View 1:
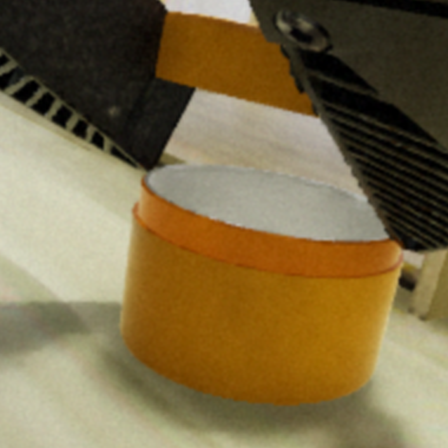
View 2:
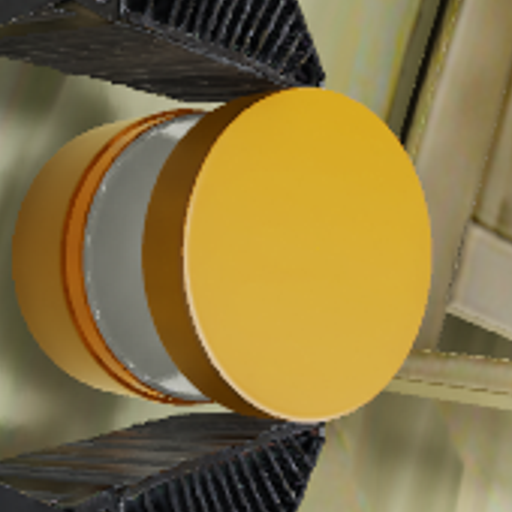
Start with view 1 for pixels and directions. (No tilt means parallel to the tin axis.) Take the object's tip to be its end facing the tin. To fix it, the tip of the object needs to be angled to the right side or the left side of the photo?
It needs to be angled to the right side.
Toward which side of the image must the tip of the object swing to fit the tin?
Right
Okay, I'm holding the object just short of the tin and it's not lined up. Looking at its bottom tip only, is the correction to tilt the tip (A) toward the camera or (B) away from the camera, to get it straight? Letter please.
B
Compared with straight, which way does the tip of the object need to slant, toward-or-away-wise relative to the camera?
Away from the camera
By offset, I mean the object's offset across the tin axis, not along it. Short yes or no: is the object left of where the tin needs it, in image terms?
No
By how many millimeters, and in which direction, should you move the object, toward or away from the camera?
2.0 mm toward the camera
